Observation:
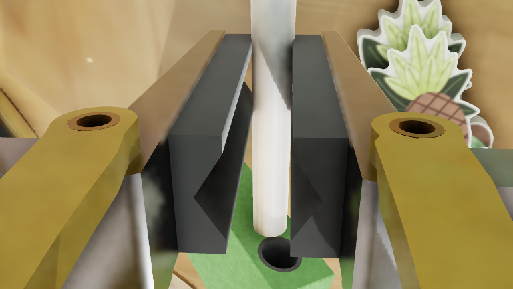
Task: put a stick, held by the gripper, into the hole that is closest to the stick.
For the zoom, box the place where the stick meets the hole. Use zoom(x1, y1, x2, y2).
zoom(190, 69, 410, 289)
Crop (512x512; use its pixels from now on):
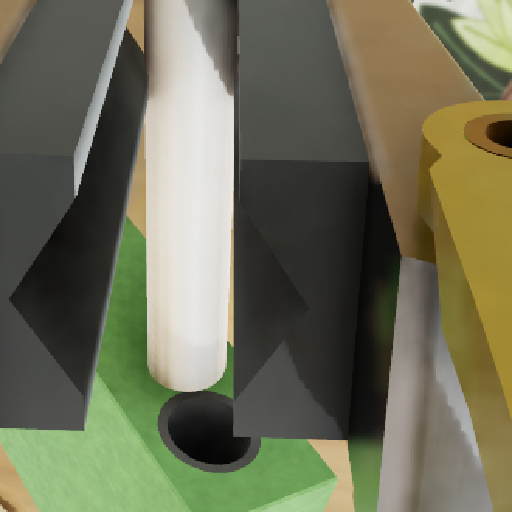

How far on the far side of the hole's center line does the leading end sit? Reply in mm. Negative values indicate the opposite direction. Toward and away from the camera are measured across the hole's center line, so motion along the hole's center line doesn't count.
8.4

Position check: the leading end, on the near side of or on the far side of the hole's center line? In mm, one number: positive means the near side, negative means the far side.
-8.4
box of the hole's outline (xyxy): [167, 397, 251, 464]

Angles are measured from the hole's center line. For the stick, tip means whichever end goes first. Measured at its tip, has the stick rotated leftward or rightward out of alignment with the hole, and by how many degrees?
Rightward, 12°
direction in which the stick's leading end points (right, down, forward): [0.00, 0.83, 0.56]
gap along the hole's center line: 1.6 mm
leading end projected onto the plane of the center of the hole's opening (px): [184, 374]
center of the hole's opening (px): [209, 429]
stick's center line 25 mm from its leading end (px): [188, 225]

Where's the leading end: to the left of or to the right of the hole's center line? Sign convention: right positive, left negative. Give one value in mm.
-5.7

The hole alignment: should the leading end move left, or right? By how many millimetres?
right, 5.7 mm
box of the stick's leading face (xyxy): [148, 340, 225, 394]
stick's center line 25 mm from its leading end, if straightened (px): [228, 231]
